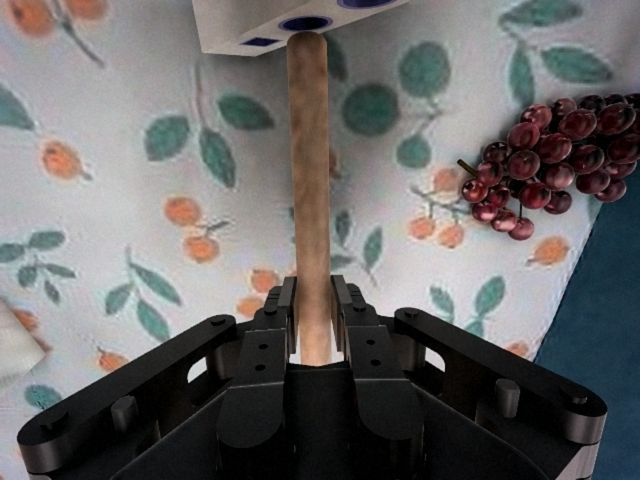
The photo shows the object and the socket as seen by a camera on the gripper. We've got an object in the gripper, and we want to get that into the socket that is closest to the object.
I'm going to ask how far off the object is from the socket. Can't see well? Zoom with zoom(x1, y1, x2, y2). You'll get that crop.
zoom(200, 0, 420, 220)
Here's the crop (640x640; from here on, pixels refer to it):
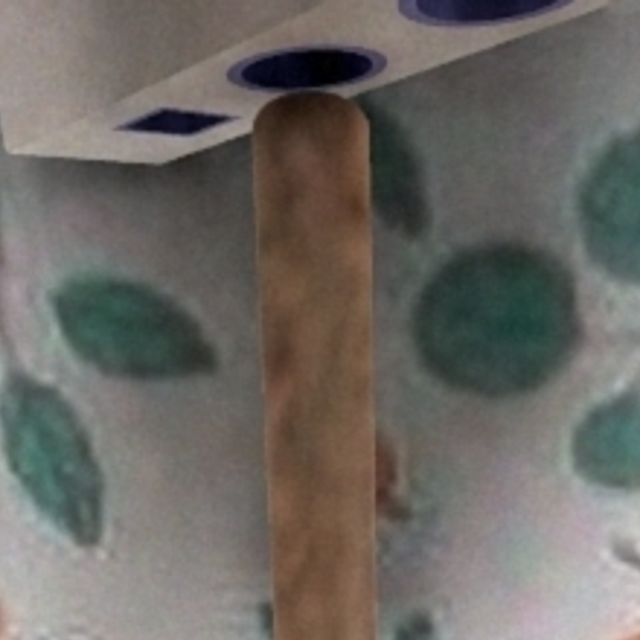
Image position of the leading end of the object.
(309, 99)
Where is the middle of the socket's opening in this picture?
(306, 70)
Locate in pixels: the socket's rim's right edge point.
(372, 65)
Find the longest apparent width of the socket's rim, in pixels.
131 px
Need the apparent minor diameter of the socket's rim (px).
37 px
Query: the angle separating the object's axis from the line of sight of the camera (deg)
70 deg
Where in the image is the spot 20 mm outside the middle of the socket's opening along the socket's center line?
(319, 233)
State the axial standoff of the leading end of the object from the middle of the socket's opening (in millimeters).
2.1 mm
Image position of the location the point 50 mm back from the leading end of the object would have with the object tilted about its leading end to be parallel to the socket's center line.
(337, 454)
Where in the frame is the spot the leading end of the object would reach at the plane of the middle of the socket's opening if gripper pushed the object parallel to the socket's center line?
(308, 81)
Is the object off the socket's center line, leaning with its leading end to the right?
yes
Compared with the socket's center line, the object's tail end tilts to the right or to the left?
left
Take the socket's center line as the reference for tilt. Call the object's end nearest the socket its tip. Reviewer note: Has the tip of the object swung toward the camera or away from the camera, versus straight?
The tip has swung 8° away from the camera.
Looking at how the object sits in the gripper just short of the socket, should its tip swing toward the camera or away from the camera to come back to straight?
Its tip should swing 8° toward the camera.
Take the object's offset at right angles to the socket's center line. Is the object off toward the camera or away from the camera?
away from the camera
